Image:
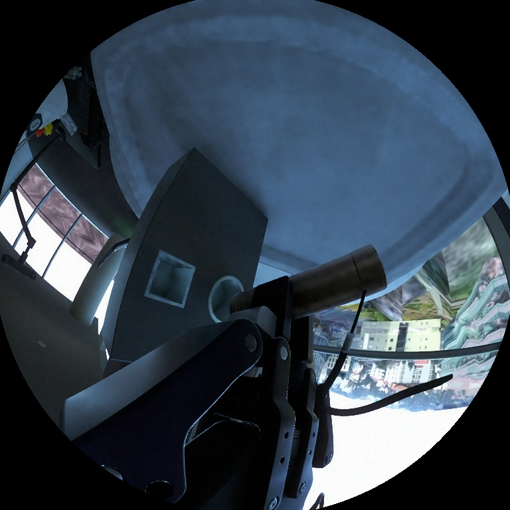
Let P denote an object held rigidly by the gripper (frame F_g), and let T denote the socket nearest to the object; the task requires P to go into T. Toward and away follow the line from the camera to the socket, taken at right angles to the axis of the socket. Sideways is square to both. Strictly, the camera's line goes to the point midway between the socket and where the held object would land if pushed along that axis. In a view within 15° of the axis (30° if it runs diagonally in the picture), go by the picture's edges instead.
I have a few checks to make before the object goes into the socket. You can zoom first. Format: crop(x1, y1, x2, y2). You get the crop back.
crop(130, 200, 380, 450)
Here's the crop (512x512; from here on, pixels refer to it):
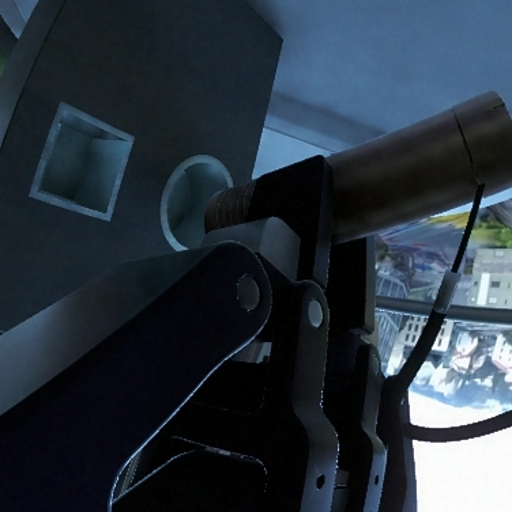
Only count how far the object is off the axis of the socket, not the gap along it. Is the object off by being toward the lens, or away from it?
Away from the lens, 4.0 mm.
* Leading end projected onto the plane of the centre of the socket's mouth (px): [205, 224]
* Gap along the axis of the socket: 12.1 mm
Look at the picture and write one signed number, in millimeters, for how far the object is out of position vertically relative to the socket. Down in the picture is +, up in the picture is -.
+5.9 mm
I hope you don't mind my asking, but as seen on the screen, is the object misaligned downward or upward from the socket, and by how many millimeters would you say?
Downward, 5.9 mm
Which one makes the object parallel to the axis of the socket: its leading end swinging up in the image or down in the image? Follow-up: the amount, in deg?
21.7° up
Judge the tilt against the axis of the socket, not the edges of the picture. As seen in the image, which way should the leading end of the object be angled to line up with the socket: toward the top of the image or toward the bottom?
top
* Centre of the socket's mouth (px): [201, 206]
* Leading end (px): [230, 230]
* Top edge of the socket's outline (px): [210, 163]
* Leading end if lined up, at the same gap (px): [226, 211]
